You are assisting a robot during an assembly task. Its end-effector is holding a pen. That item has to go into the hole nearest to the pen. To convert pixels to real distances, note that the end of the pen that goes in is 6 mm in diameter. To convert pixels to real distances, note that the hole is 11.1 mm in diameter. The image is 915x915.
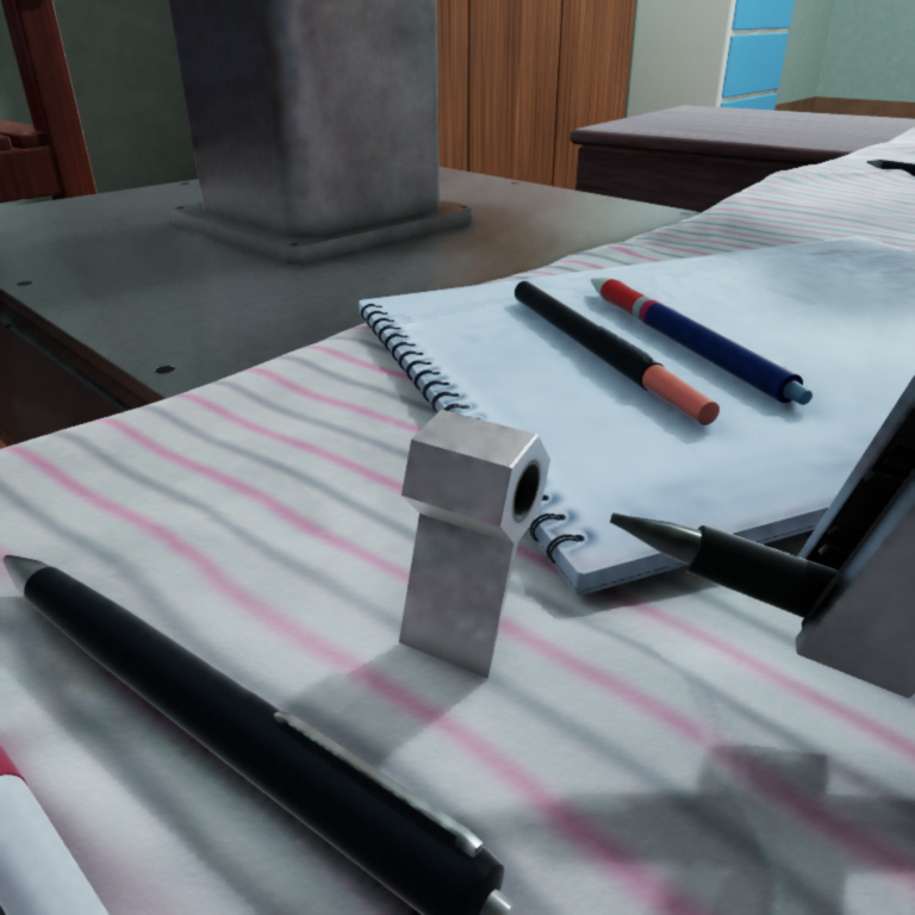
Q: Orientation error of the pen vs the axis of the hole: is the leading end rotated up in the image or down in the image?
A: Up

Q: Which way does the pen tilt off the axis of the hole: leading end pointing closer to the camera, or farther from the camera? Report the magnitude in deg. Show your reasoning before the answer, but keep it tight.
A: If it were straight, the pen would be seen about 76° from end-on
It's seen about 95° from end-on
Its back end leans 95 - 76 = 19° farther from the camera, so its leading end points closer to the camera
Answer: Closer, 19°

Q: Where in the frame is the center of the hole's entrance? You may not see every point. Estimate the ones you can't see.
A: (526, 491)

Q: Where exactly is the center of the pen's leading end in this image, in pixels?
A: (611, 517)

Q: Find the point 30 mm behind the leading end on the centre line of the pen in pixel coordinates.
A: (767, 574)

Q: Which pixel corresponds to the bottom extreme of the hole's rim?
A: (518, 518)

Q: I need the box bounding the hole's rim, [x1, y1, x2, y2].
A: [514, 463, 538, 518]

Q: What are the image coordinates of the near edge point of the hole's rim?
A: (517, 488)

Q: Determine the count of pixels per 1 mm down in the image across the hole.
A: 5.1

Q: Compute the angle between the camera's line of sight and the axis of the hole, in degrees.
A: 70°

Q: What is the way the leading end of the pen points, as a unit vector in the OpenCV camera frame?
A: [-0.93, -0.34, 0.12]

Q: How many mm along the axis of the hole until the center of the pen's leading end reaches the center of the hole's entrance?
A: 17.6 mm

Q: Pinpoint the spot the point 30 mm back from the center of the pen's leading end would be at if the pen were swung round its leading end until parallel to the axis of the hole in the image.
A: (778, 566)

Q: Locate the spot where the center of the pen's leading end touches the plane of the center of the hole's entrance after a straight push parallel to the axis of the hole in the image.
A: (526, 492)
